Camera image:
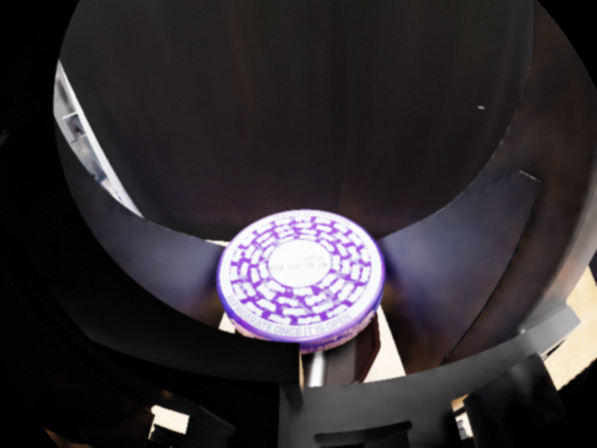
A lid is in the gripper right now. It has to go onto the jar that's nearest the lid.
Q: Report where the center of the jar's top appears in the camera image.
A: (306, 332)
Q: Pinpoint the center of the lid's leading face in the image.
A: (300, 274)
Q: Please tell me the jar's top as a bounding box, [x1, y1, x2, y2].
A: [233, 267, 381, 405]
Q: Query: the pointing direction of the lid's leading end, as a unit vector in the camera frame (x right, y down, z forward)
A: [0.07, 0.77, 0.63]
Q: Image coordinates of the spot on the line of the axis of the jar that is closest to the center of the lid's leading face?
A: (306, 327)
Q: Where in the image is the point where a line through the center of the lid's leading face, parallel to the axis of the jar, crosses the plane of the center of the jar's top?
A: (301, 283)
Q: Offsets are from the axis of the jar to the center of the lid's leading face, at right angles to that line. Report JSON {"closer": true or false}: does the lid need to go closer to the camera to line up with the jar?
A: {"closer": true}
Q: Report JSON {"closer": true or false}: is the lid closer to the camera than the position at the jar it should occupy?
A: {"closer": false}
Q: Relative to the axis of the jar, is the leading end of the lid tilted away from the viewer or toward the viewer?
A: toward
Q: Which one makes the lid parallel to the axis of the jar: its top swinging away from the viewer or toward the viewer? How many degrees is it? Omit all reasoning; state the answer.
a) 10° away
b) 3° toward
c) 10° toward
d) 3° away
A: c
